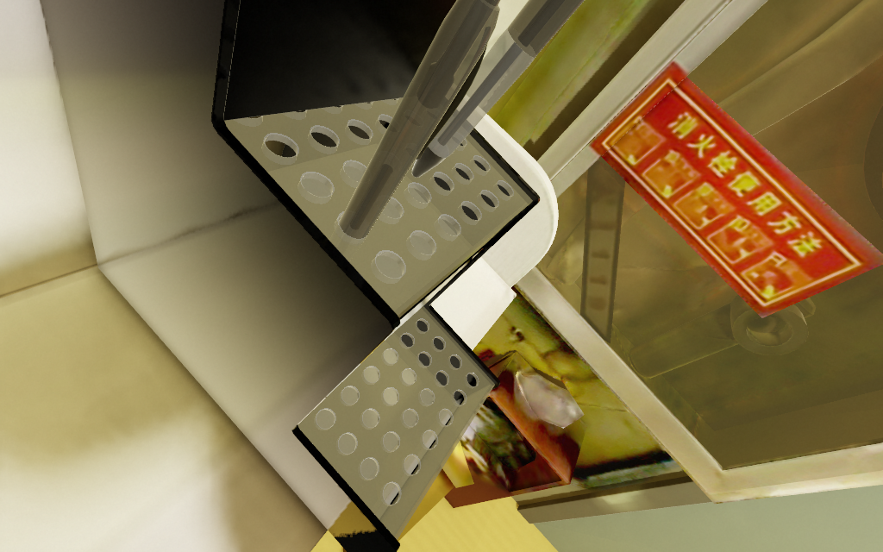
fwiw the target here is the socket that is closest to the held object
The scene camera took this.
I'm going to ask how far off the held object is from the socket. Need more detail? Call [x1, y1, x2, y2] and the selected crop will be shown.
[380, 80, 530, 230]
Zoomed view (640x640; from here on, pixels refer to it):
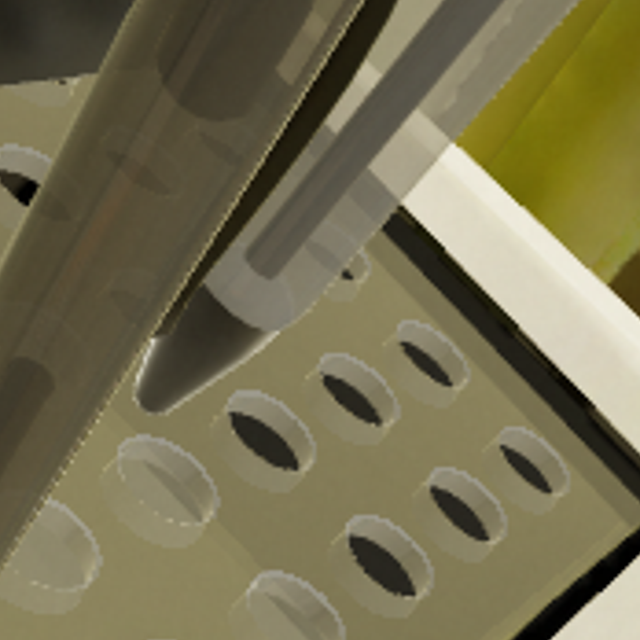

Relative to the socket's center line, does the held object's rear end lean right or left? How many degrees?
5° right

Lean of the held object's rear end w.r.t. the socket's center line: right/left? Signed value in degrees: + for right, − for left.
5

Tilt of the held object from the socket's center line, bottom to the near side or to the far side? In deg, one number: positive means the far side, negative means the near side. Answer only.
2

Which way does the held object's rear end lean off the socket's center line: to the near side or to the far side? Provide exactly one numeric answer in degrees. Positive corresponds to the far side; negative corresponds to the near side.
-2

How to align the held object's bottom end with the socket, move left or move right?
left

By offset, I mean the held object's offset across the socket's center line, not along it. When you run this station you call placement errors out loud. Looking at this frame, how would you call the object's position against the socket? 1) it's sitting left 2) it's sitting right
2

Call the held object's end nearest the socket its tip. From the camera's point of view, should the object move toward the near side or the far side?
Toward the near side.

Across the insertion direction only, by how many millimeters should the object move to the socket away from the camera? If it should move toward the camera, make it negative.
-3.8 mm
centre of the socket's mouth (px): (42, 540)
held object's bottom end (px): (147, 404)
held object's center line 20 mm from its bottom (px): (281, 238)
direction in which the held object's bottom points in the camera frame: [-0.57, 0.46, 0.68]
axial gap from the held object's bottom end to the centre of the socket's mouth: 15.9 mm
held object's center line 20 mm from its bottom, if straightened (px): (265, 219)
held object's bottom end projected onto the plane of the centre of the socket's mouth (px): (68, 526)
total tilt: 6°
